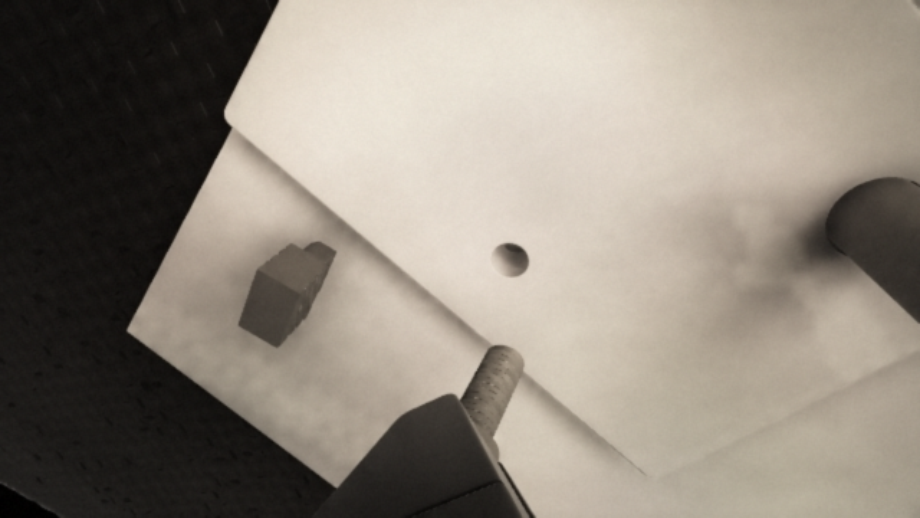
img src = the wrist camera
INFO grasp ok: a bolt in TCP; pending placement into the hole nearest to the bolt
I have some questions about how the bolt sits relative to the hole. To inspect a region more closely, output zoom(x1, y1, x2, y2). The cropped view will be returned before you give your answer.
zoom(390, 230, 660, 500)
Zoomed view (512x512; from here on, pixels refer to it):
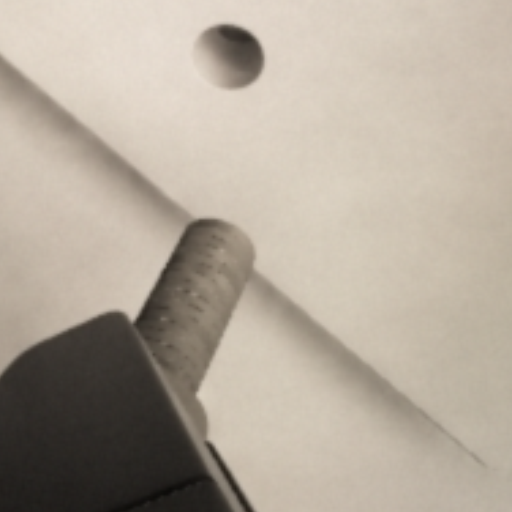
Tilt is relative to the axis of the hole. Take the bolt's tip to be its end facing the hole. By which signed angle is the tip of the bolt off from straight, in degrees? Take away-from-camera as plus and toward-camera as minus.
-9°
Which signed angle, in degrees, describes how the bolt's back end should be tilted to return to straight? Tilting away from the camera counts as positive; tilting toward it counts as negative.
-9°
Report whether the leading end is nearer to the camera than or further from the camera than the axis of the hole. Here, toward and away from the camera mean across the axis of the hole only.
Further
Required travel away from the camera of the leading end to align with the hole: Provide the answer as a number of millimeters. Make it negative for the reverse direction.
-9
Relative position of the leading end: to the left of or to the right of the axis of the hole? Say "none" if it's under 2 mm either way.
Right
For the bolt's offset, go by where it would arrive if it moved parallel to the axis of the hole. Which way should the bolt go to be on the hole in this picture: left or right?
left
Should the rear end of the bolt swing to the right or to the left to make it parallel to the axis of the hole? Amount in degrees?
9° right
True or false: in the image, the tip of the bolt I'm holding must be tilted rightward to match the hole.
False
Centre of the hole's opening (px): (227, 58)
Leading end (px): (219, 247)
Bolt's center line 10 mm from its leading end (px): (185, 316)
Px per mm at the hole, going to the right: 7.9
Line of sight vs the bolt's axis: 49°
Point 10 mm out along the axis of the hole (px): (215, 96)
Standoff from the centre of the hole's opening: 25 mm
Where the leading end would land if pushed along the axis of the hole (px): (248, 126)
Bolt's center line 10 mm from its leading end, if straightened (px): (204, 311)
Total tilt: 13°
